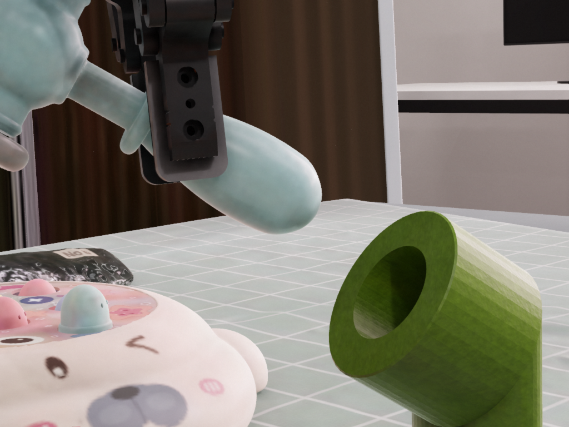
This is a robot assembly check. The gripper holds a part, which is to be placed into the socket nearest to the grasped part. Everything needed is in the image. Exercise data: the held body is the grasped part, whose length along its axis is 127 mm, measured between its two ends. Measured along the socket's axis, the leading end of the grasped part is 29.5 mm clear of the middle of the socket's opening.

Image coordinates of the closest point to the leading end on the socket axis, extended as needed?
(321, 249)

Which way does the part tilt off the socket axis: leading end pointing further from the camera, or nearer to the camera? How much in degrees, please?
nearer, 12.2°

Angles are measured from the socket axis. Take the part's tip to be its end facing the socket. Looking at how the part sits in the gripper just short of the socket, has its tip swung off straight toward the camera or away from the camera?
Its tip has swung 12.2° toward the camera.

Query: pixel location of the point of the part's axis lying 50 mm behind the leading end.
(185, 140)

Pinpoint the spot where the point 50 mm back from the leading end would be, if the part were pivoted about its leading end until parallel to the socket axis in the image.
(196, 136)

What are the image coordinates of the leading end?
(315, 212)

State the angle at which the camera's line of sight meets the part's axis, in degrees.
76.2°

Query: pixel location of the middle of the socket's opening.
(388, 291)

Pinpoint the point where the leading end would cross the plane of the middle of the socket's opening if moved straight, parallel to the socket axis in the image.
(380, 253)

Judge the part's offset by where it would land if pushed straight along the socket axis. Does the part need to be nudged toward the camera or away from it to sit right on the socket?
Toward it

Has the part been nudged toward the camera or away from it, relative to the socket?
Away from it

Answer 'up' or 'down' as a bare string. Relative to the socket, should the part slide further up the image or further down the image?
down

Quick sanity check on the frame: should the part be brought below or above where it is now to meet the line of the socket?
Below
